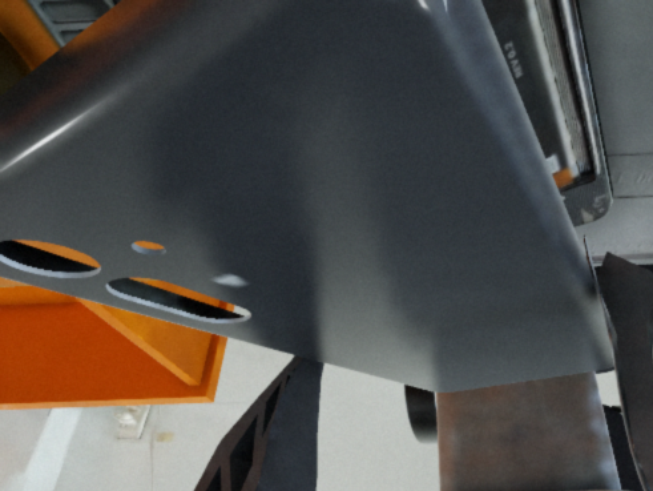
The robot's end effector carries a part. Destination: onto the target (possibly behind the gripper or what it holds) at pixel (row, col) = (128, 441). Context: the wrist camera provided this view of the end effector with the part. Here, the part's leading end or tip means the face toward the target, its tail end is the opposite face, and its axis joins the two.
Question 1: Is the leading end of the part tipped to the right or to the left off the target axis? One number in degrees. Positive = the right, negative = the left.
-2.0
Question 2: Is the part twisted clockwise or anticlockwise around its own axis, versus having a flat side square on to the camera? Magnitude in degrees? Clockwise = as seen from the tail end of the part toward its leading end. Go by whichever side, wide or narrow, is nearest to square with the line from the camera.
24.8 deg anticlockwise
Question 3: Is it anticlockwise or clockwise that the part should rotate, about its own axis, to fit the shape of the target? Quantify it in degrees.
1.2 deg clockwise
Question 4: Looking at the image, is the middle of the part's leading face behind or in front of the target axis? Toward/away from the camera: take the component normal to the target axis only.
behind
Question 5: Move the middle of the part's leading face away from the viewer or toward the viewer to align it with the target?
toward
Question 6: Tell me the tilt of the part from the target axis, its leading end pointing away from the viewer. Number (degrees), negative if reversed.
-11.6
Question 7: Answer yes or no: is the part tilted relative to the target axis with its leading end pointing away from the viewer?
no
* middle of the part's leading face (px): (430, 310)
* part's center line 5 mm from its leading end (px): (431, 329)
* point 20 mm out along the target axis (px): (444, 178)
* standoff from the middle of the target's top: 54.7 mm
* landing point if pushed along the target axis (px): (425, 156)
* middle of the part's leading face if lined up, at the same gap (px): (451, 287)
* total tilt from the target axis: 11.8 deg
